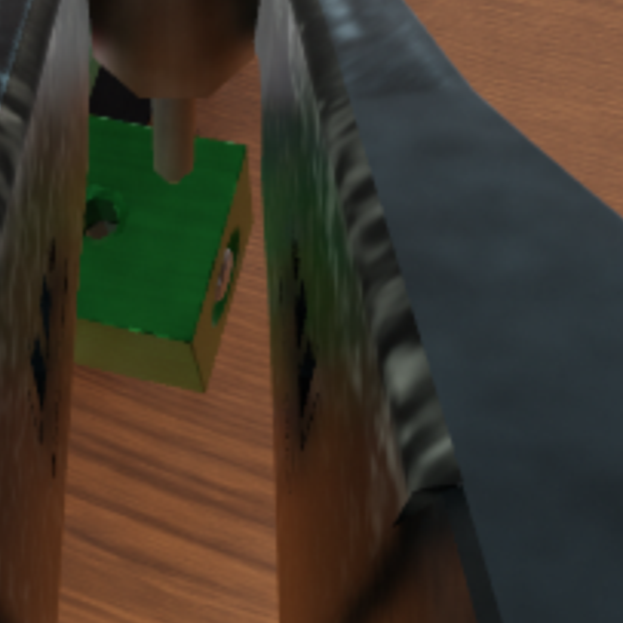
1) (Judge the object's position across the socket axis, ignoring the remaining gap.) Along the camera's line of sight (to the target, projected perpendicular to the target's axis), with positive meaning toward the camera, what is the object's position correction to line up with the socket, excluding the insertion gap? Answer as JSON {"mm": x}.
{"mm": -6.5}
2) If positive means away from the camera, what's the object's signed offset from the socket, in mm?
-6.5 mm
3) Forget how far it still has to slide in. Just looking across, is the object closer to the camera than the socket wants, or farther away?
closer
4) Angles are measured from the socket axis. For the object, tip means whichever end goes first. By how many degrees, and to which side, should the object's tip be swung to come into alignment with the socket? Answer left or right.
4.9 degrees, right
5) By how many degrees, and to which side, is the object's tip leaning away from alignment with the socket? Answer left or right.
4.9 degrees, left
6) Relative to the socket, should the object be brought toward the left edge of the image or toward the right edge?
It should be brought toward the left edge.
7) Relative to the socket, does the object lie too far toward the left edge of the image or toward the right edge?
It lies too far toward the right edge.
